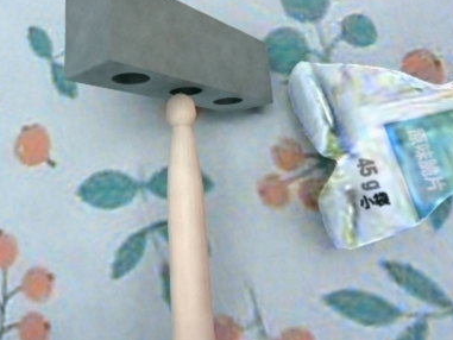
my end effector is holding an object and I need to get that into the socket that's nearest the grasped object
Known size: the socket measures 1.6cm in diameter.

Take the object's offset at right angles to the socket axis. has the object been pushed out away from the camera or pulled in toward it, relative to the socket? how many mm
pulled in toward the camera, 6.3 mm
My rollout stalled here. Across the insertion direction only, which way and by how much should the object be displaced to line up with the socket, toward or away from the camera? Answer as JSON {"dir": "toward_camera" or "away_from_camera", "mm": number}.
{"dir": "away_from_camera", "mm": 6.3}
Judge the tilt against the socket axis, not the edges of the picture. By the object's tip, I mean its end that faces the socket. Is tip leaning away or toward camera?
away
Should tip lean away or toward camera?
toward
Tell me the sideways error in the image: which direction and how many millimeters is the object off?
Left, 3.0 mm
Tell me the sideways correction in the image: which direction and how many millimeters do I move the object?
Right, 3.0 mm
